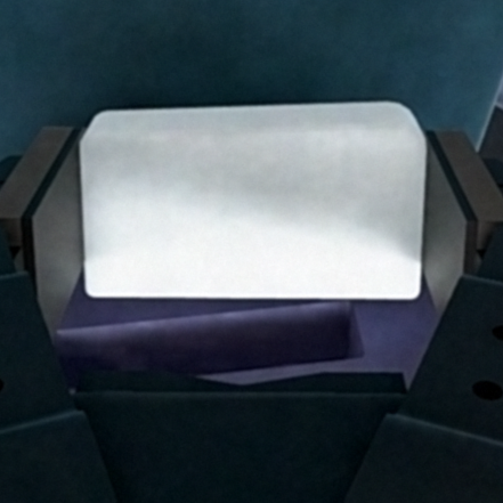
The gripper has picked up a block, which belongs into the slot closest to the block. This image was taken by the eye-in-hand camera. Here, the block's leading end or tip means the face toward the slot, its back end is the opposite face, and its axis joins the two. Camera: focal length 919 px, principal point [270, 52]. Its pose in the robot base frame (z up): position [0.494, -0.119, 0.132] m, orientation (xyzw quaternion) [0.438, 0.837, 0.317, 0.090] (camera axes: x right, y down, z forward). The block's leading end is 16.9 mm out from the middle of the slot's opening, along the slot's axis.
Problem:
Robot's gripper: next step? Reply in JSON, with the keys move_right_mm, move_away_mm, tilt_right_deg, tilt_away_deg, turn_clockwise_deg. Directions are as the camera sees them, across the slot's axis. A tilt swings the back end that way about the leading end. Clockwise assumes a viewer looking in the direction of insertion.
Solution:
{"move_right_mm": -8.7, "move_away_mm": -0.3, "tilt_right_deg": -2, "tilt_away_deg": -23, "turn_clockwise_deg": -7}

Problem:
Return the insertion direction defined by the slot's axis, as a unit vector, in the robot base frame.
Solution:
[0.80, 0.60, 0.00]

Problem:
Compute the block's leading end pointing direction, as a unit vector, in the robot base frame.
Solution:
[0.76, 0.51, 0.40]

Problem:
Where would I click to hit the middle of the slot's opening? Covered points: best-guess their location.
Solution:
[206, 344]

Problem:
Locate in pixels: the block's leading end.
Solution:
[253, 282]

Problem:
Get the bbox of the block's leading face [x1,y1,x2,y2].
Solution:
[84, 264, 420, 300]

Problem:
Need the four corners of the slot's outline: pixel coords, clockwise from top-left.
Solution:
[51, 331], [351, 299], [365, 357], [47, 393]

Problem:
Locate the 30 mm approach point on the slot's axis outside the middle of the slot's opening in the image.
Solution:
[199, 235]

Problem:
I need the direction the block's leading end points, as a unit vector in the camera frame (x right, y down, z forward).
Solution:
[-0.01, 0.97, 0.25]

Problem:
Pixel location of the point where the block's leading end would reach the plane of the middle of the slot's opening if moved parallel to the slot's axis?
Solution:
[254, 340]

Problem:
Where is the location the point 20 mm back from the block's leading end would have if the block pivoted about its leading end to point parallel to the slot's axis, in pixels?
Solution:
[252, 202]

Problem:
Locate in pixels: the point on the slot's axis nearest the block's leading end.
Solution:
[203, 286]
